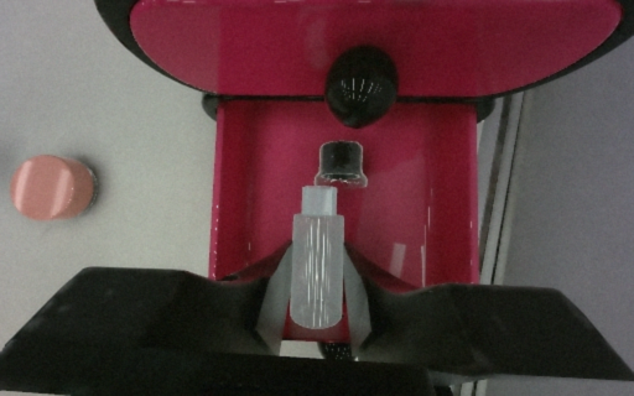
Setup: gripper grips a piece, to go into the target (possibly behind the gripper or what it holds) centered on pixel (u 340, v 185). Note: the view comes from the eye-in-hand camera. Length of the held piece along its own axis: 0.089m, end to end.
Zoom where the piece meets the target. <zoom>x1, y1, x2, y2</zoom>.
<zoom>240, 110, 420, 290</zoom>
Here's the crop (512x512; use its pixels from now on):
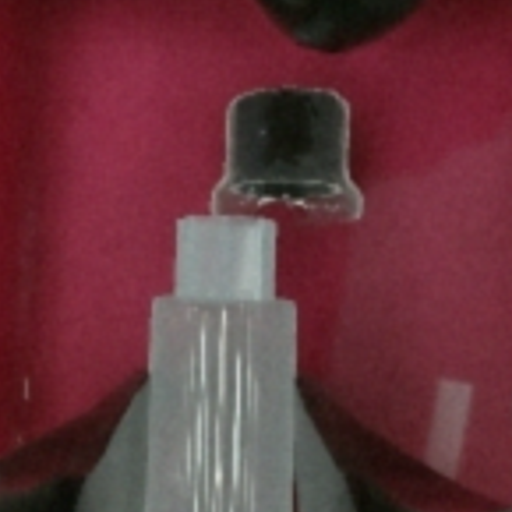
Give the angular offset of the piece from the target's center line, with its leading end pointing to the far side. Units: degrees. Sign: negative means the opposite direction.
0
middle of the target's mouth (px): (285, 215)
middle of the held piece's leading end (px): (226, 221)
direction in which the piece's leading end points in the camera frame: [0.03, -1.00, 0.05]
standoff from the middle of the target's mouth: 2.1 mm
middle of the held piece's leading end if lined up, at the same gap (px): (285, 223)
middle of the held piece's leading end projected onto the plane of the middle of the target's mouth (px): (226, 212)
